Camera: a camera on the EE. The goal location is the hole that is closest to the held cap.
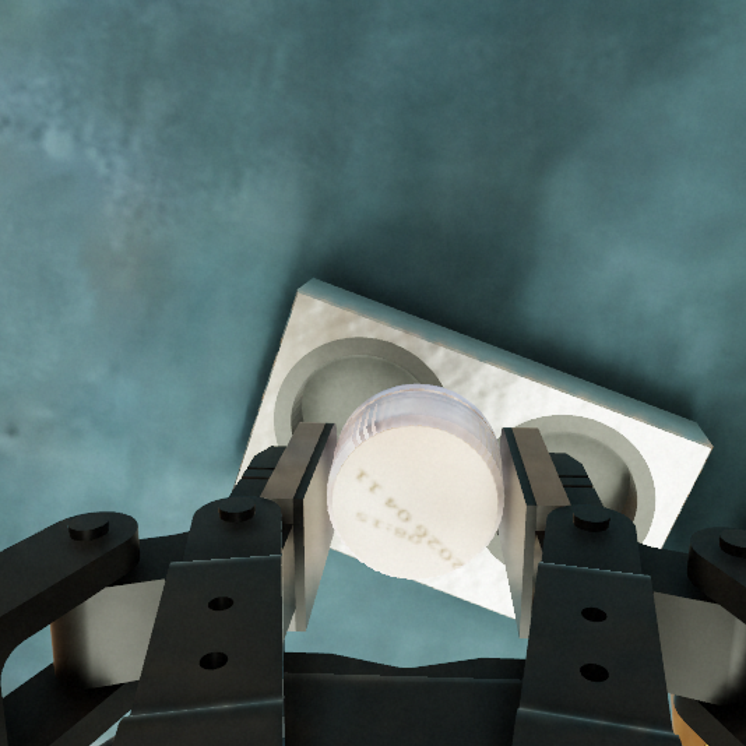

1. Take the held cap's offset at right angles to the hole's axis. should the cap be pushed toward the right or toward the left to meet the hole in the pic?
toward the left

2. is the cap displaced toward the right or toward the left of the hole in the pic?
toward the right

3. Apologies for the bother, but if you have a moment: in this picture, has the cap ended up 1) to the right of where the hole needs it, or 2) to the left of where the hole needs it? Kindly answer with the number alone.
1

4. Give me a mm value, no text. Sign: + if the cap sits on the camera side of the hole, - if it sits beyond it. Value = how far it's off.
6

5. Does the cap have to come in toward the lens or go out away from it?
out

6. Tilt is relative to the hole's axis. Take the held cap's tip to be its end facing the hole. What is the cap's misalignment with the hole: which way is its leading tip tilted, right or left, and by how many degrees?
Left, 4 degrees

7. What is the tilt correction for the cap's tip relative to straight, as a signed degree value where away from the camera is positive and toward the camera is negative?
-2°

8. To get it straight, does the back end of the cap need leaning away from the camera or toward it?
Away from the camera
